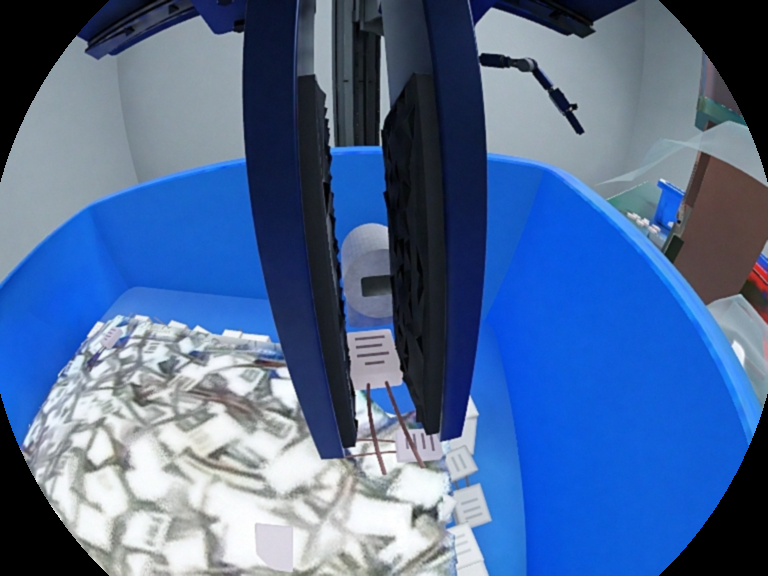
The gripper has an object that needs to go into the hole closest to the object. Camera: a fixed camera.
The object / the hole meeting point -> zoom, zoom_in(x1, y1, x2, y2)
zoom_in(220, 270, 510, 560)
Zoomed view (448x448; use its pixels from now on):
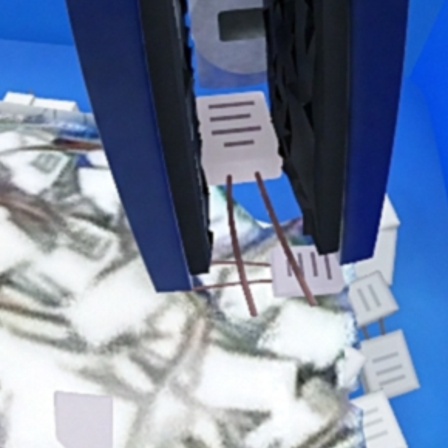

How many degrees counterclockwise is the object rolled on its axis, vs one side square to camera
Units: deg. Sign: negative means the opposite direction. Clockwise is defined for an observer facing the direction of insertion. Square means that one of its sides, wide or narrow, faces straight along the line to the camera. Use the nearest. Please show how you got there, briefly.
Across its leading end, its midline runs from (195,106) to (262,100)
Square to the camera, that would run from (196,109) to (262,97)
So it's rolled about 6° clockwise
Final answer: -6

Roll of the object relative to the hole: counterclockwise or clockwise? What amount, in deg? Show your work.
Across its leading end, its midline runs from (195,106) to (262,100)
Matched to the hole, that would run from (195,107) to (262,99)
So it's rolled about 1° clockwise
Final answer: 1 degree clockwise

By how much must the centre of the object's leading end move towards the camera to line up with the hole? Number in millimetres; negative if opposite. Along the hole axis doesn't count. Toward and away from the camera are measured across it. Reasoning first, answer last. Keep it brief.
Leading end at (229,103), hole at (250,23)
Gap along the axis ≈ 21.0 mm
Pushed straight in, it lands at (217,38)
Its miss has a component of 5.7 px farther from the camera
Scale that way ≈ 4.45 px/mm
Offset = 5.7 / 4.45 = 1.3 mm
Final answer: 1.3

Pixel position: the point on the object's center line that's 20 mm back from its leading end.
(249,205)

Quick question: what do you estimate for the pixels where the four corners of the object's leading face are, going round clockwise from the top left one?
(194,95), (263,88), (262,111), (196,117)

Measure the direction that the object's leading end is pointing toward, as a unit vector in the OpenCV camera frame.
[-0.16, -0.48, 0.86]

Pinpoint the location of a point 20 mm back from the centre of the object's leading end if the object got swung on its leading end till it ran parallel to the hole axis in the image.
(248,204)

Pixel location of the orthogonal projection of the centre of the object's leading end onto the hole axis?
(271,86)
